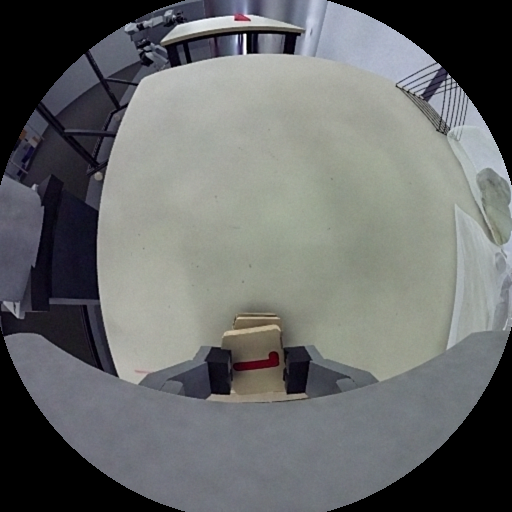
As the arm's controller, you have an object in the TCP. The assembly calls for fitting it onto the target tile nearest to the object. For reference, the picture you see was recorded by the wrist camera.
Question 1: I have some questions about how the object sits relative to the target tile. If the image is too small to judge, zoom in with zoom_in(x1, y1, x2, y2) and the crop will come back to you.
zoom_in(180, 280, 300, 400)
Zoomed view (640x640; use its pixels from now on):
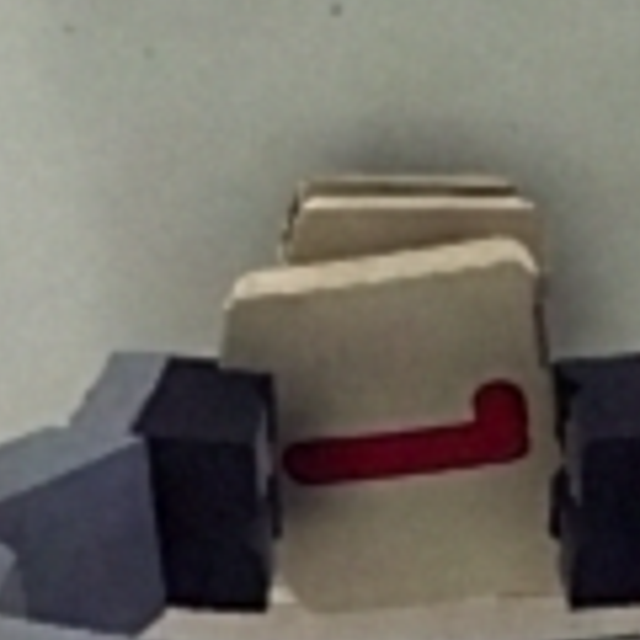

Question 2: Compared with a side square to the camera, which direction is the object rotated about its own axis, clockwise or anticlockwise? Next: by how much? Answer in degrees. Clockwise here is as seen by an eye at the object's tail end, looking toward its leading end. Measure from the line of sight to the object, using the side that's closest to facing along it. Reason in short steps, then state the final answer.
Across its leading end, its midline runs from [248, 443] to [551, 403]
Square to the camera, that would run from [245, 424] to [551, 423]
So it's rolled about 9° anticlockwise
Answer: 9° anticlockwise

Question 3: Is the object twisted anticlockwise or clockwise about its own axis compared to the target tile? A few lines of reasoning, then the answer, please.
Across its leading end, its midline runs from [248, 443] to [551, 403]
Matched to the target tile, that would run from [245, 423] to [551, 424]
So it's rolled about 9° anticlockwise
Answer: anticlockwise

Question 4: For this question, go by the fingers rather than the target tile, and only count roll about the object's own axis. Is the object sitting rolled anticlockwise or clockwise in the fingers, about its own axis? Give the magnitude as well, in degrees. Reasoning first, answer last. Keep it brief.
Across its leading end, its midline runs from [248, 443] to [551, 403]
Square in the fingers, that would run from [245, 423] to [551, 424]
So it's rolled about 9° anticlockwise
Answer: 9° anticlockwise

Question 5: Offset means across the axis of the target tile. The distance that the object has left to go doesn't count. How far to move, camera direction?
1.6 mm toward the camera.

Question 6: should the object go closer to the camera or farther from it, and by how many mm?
closer to the camera, 1.6 mm

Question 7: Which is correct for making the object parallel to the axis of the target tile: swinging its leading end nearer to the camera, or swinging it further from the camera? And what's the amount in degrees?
10° further

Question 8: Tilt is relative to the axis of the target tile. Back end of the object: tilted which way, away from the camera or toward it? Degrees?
Away from the camera, 10°
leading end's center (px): [398, 428]
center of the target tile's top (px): [412, 367]
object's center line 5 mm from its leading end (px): [398, 456]
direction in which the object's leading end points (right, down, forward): [-0.01, 0.03, 1.00]
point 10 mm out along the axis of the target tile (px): [414, 398]
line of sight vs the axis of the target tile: 18°
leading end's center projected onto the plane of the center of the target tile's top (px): [397, 382]
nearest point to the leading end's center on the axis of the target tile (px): [416, 411]
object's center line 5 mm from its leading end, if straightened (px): [399, 448]
